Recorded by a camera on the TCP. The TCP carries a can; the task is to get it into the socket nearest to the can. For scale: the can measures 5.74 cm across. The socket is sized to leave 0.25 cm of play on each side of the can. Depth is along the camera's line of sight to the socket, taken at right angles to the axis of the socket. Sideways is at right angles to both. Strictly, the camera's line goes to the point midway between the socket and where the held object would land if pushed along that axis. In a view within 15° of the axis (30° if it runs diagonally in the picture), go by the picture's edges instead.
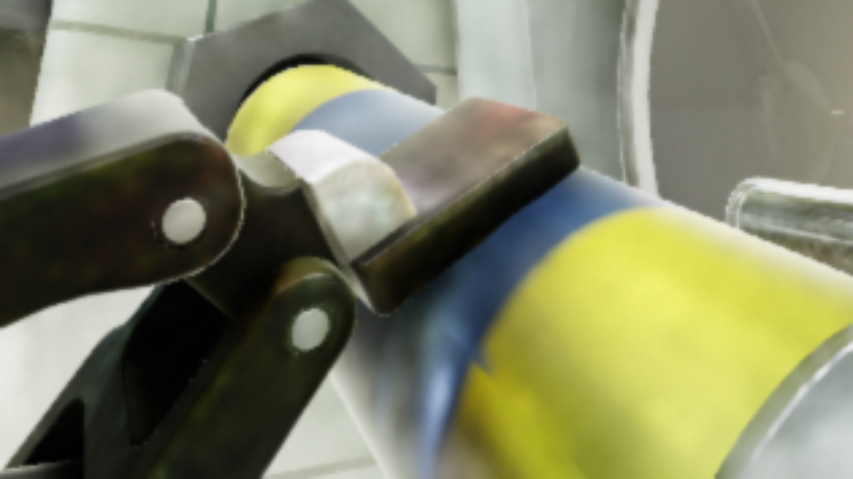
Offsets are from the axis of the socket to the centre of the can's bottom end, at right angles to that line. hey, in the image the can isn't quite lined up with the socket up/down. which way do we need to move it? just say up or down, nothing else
up
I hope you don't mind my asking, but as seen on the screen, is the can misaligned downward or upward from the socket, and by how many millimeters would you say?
Downward, 2.7 mm
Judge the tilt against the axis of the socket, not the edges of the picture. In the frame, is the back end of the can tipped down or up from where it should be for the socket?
down
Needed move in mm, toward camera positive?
-4.6 mm
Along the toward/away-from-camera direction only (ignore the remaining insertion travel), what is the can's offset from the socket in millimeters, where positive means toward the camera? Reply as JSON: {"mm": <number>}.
{"mm": 4.6}
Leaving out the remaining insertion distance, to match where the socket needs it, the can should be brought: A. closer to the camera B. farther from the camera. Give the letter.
B
